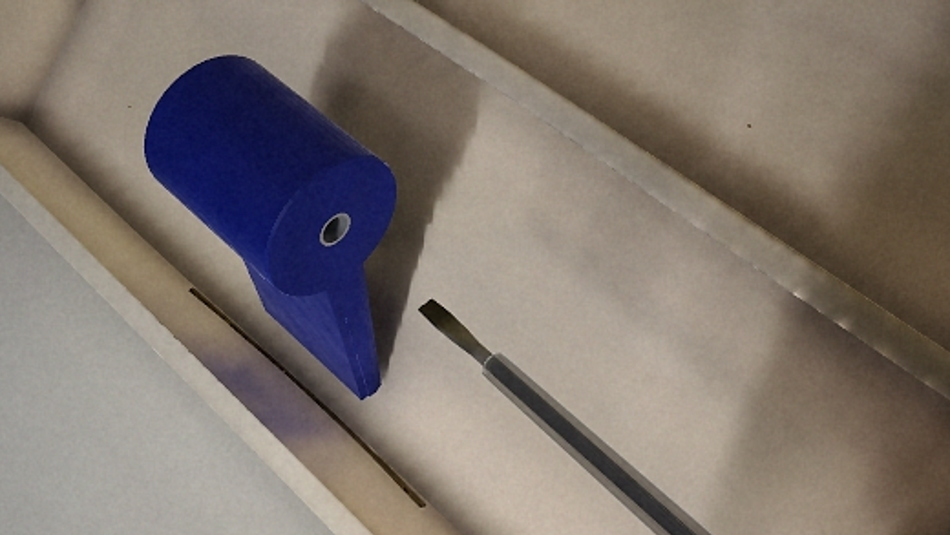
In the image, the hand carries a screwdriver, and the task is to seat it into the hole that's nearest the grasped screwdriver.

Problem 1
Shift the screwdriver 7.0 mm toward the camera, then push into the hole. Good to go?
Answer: Not yet. That move goes the wrong way. Shift the screwdriver 7.0 mm away from the camera. Then push it straight in.
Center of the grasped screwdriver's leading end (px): (425, 304)
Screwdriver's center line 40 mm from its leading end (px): (623, 481)
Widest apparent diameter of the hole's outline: 32 px
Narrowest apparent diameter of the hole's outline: 18 px
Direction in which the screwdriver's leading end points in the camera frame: [-0.69, -0.60, 0.42]
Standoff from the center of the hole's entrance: 25.2 mm
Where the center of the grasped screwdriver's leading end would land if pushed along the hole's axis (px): (317, 213)
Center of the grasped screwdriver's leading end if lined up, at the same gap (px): (440, 318)
